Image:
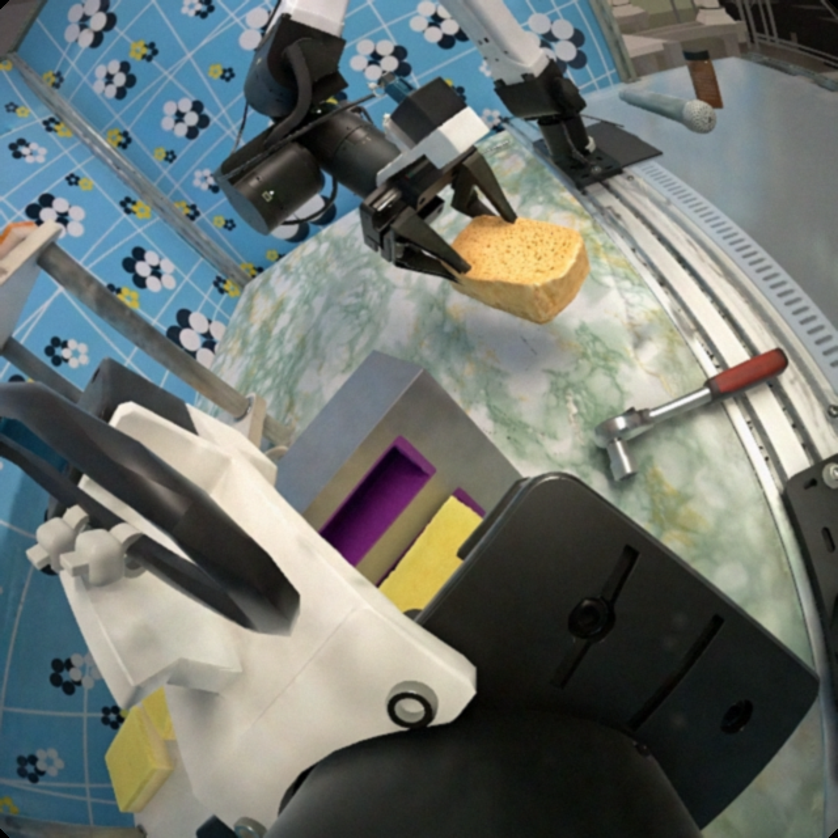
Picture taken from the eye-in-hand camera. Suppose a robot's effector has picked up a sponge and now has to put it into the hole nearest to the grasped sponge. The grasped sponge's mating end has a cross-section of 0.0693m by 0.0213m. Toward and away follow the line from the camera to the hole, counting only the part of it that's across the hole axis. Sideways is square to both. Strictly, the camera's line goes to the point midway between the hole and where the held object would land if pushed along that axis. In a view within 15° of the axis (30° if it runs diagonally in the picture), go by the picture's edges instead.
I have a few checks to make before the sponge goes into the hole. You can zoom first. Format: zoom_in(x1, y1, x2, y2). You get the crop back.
zoom_in(300, 380, 580, 660)
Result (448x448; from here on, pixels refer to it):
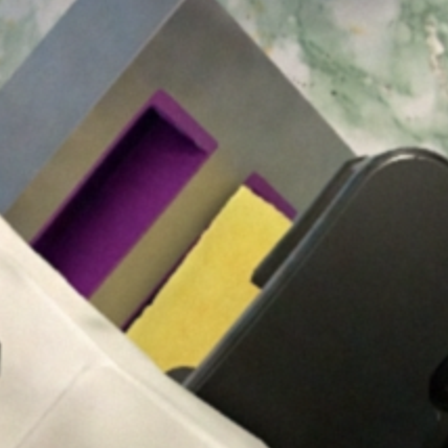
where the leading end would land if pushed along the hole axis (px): (185, 293)
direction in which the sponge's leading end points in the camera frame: [-0.52, -0.32, 0.79]
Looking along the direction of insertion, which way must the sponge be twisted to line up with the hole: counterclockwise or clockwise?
clockwise
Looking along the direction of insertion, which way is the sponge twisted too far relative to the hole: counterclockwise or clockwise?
counterclockwise
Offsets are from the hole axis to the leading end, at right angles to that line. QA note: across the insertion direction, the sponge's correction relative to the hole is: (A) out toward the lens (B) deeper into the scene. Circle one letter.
B
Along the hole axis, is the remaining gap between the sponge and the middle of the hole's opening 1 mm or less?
yes
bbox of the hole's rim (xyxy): [82, 182, 289, 394]
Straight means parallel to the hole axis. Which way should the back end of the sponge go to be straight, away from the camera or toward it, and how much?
Toward the camera, 4 degrees.
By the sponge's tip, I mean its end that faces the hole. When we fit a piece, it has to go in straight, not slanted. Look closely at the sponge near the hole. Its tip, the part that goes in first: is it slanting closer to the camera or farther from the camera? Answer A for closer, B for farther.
A
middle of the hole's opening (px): (188, 297)
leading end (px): (186, 294)
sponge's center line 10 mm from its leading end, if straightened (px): (204, 314)
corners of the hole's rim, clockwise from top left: (246, 182), (289, 219), (136, 394), (82, 373)
